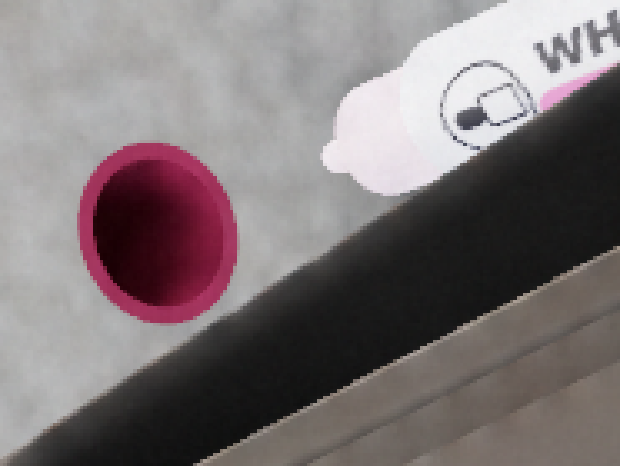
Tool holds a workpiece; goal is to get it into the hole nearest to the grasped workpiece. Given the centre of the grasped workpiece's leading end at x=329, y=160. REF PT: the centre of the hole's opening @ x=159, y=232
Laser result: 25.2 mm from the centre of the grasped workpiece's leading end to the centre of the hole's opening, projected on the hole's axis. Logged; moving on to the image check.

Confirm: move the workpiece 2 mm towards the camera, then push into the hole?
Not yet. That move goes the wrong way. Move the workpiece 2 mm away from the camera. Then slide it straight in.
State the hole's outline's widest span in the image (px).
151
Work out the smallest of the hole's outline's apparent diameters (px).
128
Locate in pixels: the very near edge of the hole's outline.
x=98, y=257
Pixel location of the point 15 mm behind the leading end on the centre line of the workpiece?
x=464, y=104
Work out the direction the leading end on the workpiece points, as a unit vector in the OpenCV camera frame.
[-0.64, 0.33, 0.70]
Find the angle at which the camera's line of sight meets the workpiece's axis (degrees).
38.7
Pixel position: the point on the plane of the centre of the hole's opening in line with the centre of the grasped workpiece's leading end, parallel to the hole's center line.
x=142, y=237
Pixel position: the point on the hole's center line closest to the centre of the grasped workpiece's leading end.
x=347, y=155
